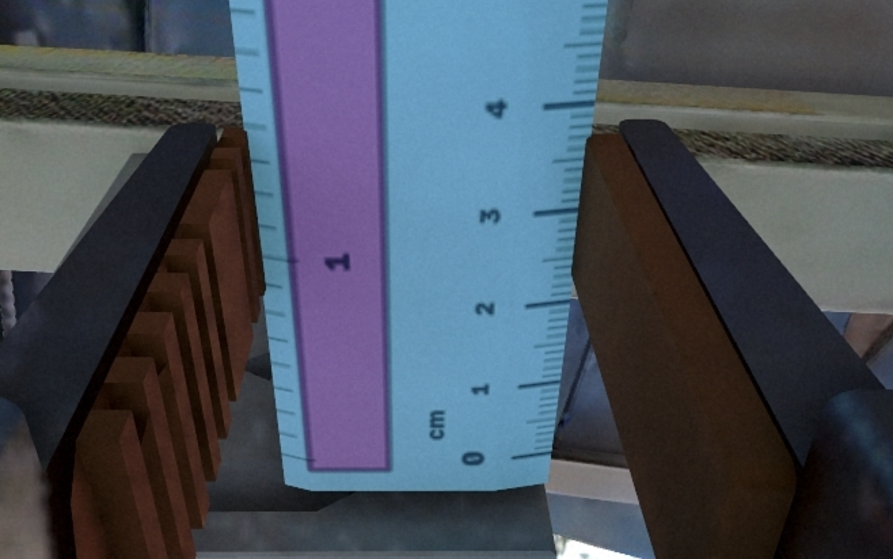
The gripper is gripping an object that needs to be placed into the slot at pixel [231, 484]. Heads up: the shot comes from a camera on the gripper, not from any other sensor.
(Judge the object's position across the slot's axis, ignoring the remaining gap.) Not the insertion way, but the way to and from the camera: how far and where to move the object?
6.4 mm farther from the camera
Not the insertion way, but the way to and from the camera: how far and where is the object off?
6.4 mm too close to the camera
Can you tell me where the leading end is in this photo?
(416, 484)
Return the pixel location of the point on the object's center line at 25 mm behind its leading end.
(417, 301)
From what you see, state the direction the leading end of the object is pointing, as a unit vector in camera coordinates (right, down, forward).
[0.00, 0.85, 0.52]
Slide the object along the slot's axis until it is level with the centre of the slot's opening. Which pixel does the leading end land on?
(416, 505)
